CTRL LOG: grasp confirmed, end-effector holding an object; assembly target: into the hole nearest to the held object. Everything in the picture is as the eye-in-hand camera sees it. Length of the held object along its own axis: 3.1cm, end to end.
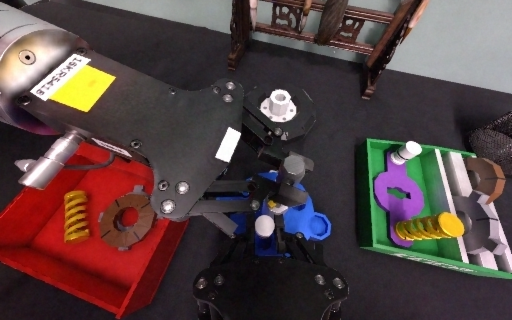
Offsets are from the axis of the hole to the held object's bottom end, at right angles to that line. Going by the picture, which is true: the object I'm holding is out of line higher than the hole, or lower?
higher

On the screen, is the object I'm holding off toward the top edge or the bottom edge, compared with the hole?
top

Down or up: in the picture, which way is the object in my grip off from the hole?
up
